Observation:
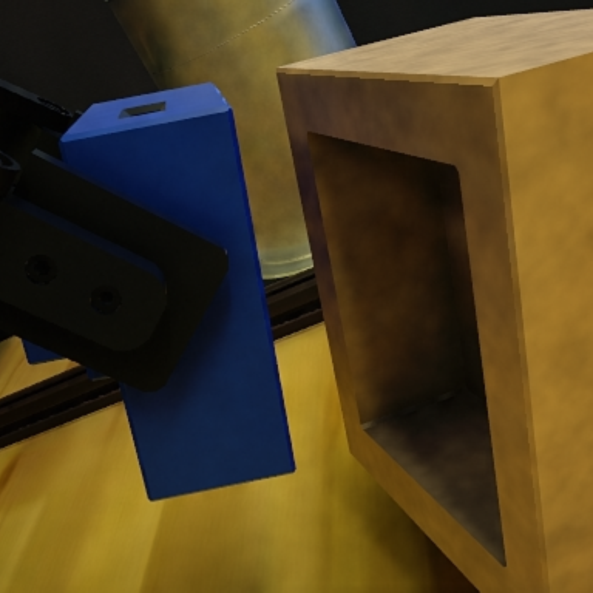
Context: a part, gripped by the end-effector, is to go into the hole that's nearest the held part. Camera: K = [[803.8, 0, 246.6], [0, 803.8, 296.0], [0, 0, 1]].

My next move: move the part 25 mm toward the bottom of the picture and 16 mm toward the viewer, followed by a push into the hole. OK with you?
Not yet. Swing the part's rear end 7° toward the bottom of the picture and 11° toward the viewer, pivoting on its leading end. Then make that move, and guide it straight in.

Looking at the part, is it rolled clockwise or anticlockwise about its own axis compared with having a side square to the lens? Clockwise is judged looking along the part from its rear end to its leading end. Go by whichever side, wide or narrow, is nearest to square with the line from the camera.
Clockwise
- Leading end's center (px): [252, 260]
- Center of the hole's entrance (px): [397, 330]
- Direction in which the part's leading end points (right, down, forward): [0.98, -0.19, 0.03]
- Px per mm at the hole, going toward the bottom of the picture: 4.6
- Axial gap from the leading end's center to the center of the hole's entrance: 22 mm
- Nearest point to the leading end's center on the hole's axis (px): [304, 362]
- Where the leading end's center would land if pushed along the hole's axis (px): [338, 234]
